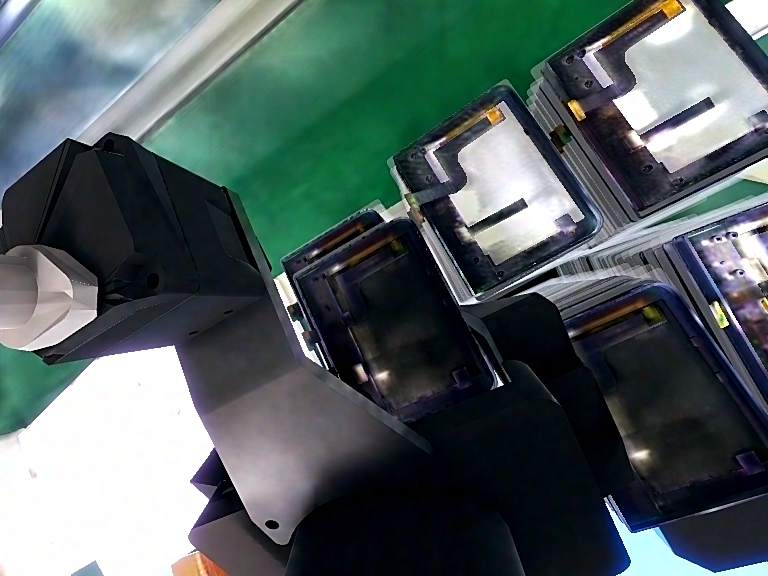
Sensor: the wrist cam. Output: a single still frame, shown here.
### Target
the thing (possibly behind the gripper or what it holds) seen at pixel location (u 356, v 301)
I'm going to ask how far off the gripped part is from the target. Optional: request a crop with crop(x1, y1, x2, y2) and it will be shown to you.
crop(200, 176, 600, 576)
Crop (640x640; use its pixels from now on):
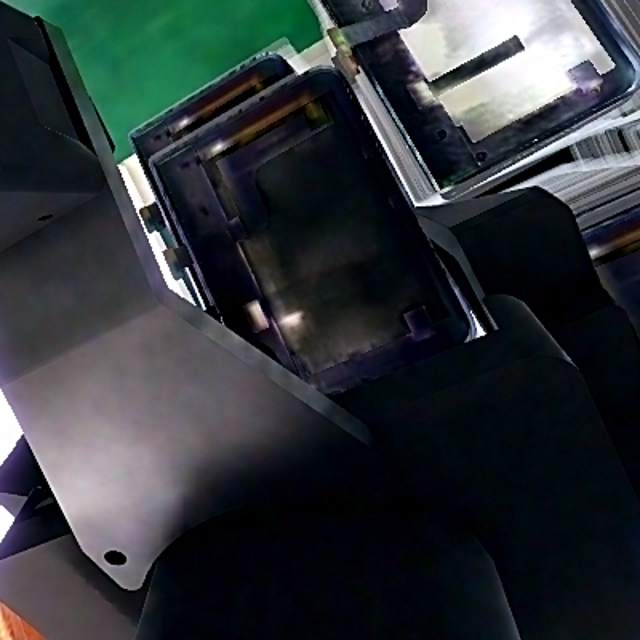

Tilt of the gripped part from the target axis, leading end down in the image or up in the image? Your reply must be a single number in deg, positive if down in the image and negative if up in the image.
0

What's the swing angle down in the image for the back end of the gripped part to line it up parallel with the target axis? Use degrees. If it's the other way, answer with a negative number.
0

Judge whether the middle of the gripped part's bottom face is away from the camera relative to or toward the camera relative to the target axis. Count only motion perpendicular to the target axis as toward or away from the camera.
toward

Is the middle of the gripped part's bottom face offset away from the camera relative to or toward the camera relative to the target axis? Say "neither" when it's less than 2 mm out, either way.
toward

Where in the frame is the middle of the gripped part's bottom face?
[305, 241]

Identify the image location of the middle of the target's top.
[250, 200]

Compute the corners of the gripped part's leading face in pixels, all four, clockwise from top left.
[146, 158], [342, 44], [503, 344], [269, 436]

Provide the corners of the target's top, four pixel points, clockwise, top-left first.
[126, 135], [277, 42], [398, 278], [223, 356]

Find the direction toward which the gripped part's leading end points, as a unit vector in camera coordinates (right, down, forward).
[0.24, 0.03, 0.97]

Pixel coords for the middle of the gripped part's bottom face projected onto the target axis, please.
[235, 201]

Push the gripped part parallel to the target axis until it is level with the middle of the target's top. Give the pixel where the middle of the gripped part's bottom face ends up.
[314, 237]

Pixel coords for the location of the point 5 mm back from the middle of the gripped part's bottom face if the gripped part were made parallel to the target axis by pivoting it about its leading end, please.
[302, 243]
